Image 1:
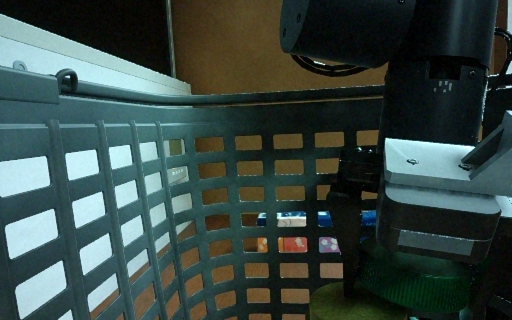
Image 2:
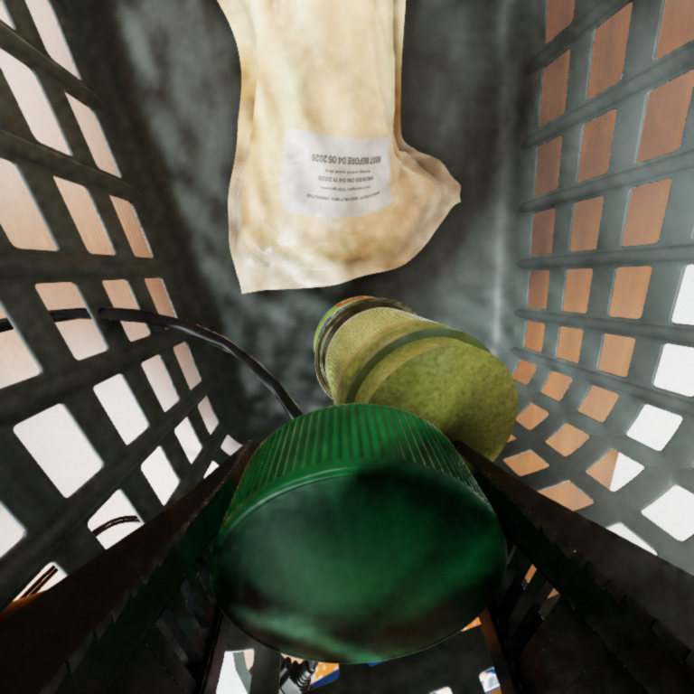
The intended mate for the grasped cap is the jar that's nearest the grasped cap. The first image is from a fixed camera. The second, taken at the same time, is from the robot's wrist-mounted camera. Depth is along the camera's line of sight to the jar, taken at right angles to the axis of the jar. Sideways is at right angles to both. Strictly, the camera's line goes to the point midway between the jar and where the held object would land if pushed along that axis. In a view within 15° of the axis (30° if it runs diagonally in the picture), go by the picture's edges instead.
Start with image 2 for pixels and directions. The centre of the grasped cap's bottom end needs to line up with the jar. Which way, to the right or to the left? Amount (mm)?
Right, 35.1 mm
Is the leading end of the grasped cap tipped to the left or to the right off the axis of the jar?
Right
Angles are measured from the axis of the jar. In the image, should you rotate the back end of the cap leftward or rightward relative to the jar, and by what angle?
Rightward, 8.0°
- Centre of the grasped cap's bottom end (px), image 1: (408, 283)
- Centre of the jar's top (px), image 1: (356, 302)
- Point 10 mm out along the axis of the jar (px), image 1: (355, 287)
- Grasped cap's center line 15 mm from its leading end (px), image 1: (411, 261)
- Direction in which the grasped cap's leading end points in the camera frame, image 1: [-0.09, 0.99, 0.12]
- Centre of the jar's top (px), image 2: (443, 429)
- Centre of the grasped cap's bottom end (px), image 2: (354, 499)
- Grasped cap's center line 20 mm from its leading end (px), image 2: (361, 584)
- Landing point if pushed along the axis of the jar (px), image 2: (349, 477)
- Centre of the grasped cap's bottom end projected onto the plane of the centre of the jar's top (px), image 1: (408, 296)
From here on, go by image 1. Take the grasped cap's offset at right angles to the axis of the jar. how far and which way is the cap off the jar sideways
31.2 mm right
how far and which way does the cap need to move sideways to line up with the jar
31.2 mm left
